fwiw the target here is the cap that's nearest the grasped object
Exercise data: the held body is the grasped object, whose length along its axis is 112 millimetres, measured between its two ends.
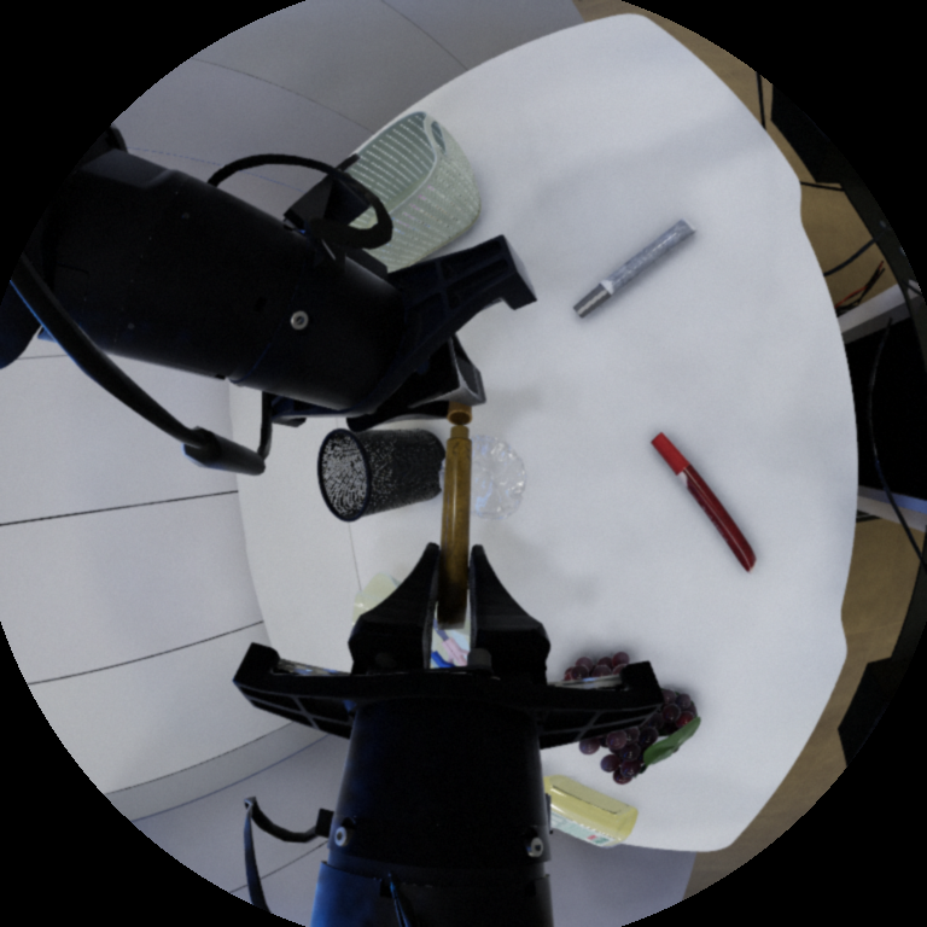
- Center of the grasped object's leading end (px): (460, 421)
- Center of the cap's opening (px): (459, 418)
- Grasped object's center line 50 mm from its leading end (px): (456, 507)
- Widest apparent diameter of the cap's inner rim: 20 px
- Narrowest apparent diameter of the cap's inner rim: 12 px
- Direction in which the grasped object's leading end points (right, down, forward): [0.04, -0.92, 0.38]
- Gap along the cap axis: 2.5 mm
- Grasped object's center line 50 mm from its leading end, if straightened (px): (456, 503)
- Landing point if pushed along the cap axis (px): (460, 417)
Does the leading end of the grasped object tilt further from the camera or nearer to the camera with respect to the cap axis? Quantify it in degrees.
Nearer, 7.4°
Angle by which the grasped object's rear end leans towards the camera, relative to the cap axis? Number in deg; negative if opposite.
-7.4
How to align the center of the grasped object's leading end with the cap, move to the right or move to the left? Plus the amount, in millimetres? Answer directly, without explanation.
Left, 0.5 mm
